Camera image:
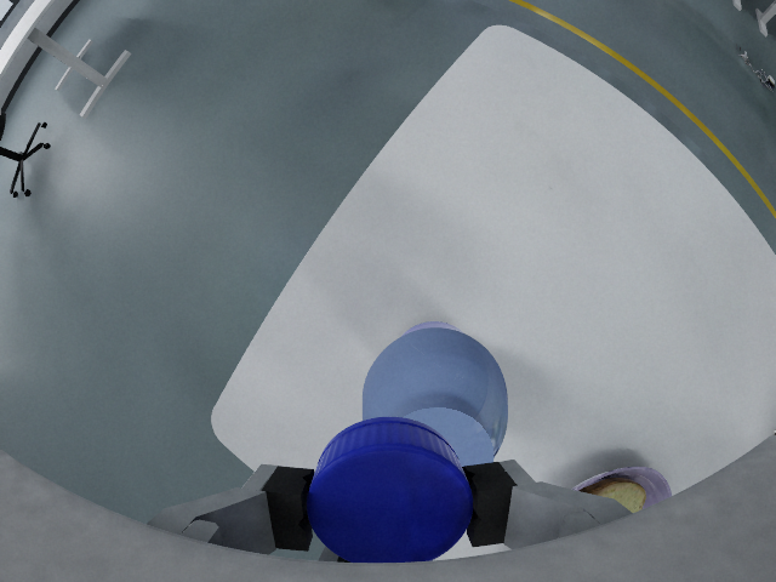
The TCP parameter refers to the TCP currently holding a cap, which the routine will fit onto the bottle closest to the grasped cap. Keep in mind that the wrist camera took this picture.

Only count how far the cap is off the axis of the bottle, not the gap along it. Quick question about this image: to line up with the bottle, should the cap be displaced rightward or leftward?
It should be displaced rightward.
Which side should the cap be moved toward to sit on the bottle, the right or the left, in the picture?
right
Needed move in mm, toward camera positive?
3.8 mm
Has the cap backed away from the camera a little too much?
Yes
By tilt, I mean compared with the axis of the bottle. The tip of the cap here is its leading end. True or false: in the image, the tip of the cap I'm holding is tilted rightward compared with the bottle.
False
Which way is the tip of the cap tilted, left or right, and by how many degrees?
Left, 7.6 degrees
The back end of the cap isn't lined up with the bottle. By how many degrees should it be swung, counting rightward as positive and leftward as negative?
-7.6°
